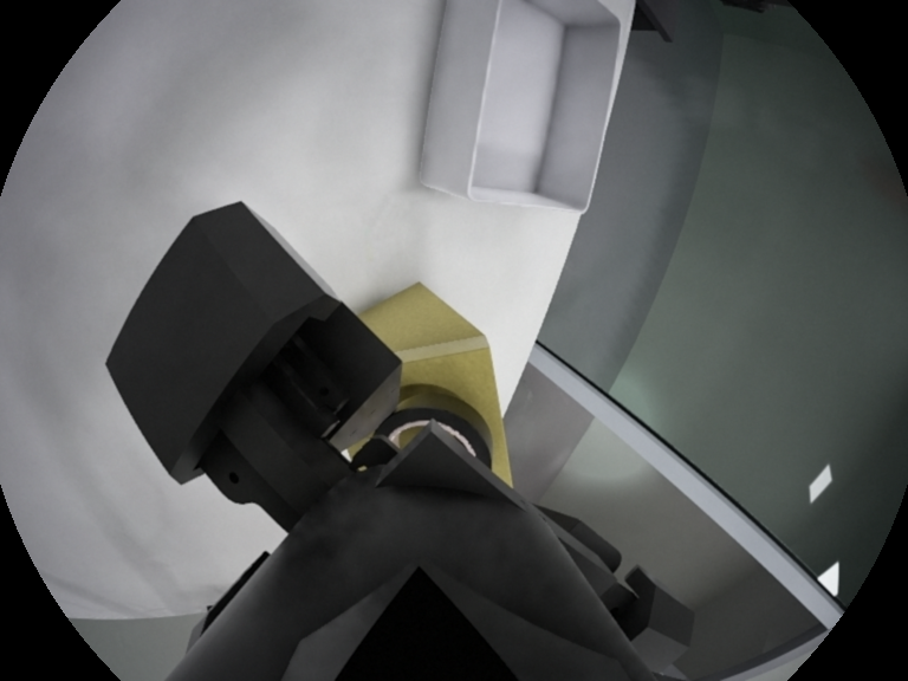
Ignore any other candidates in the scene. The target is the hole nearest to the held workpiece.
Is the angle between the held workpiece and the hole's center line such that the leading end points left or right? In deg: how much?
right, 7 degrees
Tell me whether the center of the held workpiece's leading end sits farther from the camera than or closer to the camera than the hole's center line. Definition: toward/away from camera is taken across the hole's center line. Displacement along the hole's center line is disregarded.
farther
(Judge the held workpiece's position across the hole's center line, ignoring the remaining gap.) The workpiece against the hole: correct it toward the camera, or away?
toward the camera
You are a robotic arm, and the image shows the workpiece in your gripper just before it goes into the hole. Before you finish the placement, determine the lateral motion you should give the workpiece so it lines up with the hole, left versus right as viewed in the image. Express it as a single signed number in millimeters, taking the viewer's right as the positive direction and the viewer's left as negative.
-7.1 mm
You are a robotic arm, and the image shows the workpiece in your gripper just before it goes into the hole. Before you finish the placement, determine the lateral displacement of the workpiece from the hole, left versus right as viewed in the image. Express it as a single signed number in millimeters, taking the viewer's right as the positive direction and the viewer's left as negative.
+7.1 mm
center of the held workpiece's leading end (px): (436, 445)
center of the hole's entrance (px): (423, 437)
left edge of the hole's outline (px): (368, 424)
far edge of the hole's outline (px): (415, 481)
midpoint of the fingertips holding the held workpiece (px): (433, 455)
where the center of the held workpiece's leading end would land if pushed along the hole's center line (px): (437, 441)
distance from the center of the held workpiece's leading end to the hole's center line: 7.2 mm
